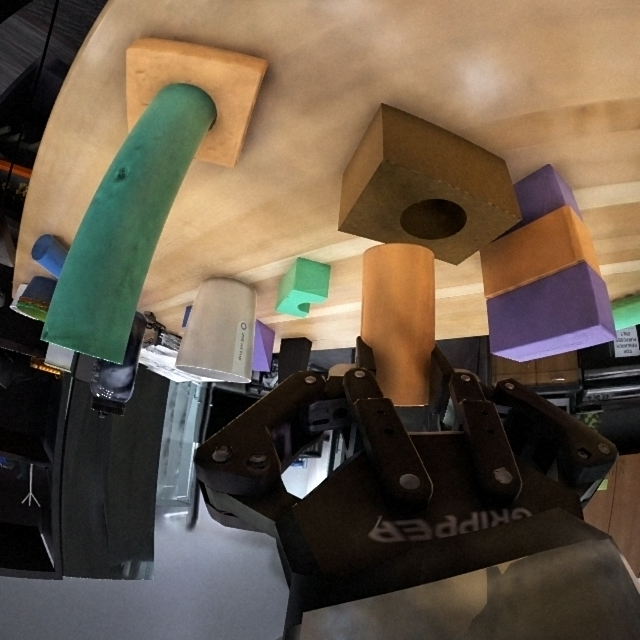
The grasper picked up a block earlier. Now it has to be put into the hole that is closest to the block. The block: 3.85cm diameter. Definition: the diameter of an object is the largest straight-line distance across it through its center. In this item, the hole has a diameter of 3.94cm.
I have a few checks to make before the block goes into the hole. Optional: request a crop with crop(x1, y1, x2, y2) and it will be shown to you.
crop(190, 150, 510, 470)
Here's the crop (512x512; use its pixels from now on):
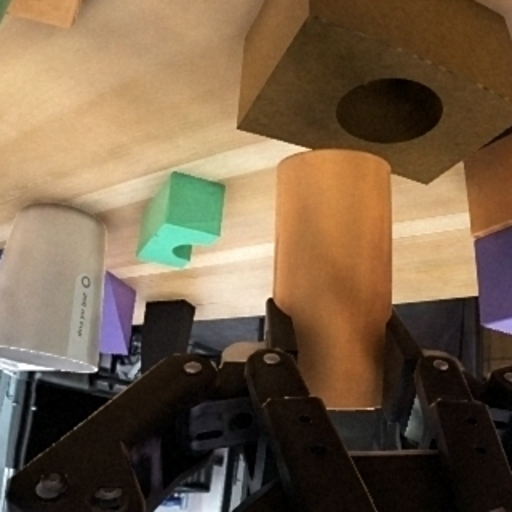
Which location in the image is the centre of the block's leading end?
(333,168)
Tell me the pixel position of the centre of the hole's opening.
(389,113)
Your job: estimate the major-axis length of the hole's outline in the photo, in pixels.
107
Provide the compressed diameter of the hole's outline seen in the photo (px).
65
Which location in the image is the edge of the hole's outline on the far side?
(388,143)
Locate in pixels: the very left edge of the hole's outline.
(335,115)
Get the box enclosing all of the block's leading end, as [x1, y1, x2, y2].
[276, 147, 390, 186]
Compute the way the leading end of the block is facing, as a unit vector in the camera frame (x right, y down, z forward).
[0.06, -0.99, 0.13]
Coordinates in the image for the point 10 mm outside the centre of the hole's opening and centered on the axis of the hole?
(391,136)
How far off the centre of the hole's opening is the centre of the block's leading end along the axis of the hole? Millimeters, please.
25.2 mm
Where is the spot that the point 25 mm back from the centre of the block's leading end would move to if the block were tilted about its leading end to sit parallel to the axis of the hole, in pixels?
(333,238)
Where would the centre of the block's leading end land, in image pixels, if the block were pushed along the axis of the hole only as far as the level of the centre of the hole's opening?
(332,108)
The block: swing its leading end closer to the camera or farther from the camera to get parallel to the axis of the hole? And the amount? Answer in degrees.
12° farther
